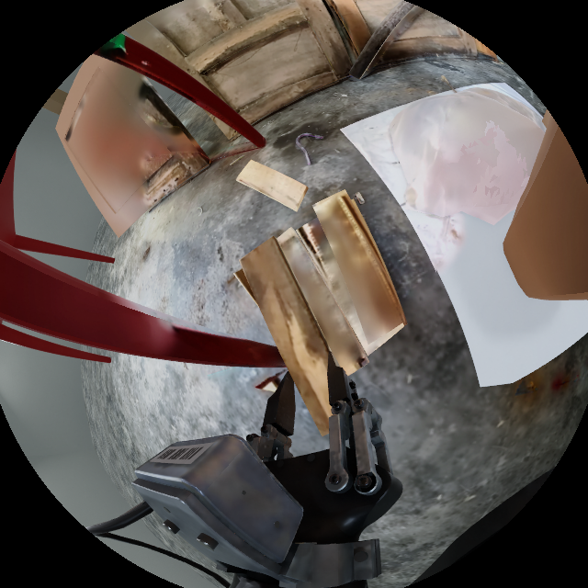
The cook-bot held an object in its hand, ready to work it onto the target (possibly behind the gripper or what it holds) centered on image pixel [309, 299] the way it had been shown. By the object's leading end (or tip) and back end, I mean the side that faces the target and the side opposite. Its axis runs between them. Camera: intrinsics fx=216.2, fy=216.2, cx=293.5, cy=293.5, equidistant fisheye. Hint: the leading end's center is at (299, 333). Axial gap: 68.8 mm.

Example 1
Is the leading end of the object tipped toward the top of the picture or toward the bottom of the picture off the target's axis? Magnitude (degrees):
Up, 1.4 degrees
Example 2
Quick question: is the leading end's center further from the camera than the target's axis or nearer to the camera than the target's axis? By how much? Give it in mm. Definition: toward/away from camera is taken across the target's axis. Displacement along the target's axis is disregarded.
Nearer, 24.9 mm
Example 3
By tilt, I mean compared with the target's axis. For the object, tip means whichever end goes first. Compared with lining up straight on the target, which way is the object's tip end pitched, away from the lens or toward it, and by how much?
Away from the lens, 3.8°
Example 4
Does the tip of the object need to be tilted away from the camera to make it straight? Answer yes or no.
no
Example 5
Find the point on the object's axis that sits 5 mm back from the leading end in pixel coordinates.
(297, 333)
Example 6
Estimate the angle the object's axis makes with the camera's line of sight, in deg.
21.3 degrees
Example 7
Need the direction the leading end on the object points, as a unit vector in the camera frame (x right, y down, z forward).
[0.38, 0.12, 0.92]
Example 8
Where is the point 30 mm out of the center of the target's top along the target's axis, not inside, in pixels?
(299, 296)
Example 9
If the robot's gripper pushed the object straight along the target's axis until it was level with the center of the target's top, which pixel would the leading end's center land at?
(323, 332)
